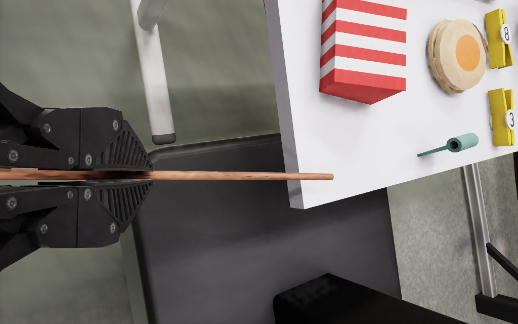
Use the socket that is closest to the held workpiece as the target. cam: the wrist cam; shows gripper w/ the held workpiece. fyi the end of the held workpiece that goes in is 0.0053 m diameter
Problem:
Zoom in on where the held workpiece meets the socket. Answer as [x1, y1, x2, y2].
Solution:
[250, 90, 480, 320]
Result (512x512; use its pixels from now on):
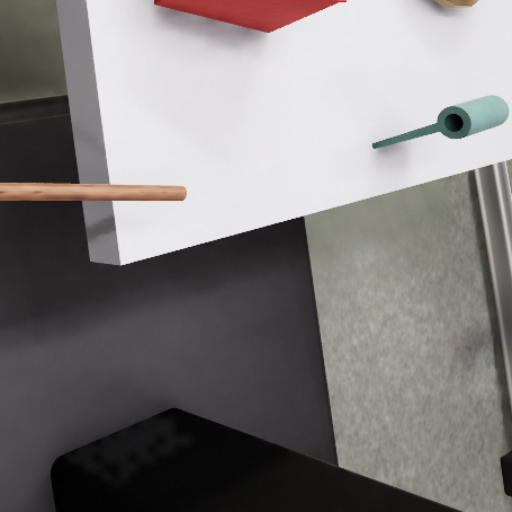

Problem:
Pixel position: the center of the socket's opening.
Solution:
(453, 122)

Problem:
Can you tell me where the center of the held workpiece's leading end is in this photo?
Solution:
(184, 193)

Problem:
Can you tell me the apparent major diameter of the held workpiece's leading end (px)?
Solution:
16

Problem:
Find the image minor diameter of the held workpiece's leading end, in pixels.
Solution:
8

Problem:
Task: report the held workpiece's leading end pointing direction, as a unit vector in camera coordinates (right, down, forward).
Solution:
[0.96, 0.02, 0.27]

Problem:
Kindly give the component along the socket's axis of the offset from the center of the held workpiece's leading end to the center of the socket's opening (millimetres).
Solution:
155.0

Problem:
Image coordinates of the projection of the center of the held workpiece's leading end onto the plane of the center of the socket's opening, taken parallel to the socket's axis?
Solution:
(440, 116)

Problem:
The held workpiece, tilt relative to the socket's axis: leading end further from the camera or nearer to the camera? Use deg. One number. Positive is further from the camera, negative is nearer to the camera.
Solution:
-12

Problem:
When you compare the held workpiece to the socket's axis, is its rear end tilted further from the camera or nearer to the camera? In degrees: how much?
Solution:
12° further

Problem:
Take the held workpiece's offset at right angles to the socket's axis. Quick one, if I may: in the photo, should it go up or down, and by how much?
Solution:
Down, 4.1 mm

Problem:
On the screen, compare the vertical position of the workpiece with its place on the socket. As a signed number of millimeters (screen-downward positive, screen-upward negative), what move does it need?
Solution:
+4.1 mm

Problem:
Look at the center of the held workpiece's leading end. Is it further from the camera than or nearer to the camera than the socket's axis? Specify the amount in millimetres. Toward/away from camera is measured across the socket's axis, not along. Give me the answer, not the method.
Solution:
4.3 mm further

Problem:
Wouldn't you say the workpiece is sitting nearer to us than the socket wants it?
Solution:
No

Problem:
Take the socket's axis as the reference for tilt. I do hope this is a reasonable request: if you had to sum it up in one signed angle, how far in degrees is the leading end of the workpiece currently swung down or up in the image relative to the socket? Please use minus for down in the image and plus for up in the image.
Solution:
-15°

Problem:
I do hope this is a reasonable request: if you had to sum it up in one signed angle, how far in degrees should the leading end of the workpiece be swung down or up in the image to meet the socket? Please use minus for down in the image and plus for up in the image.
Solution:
+15°
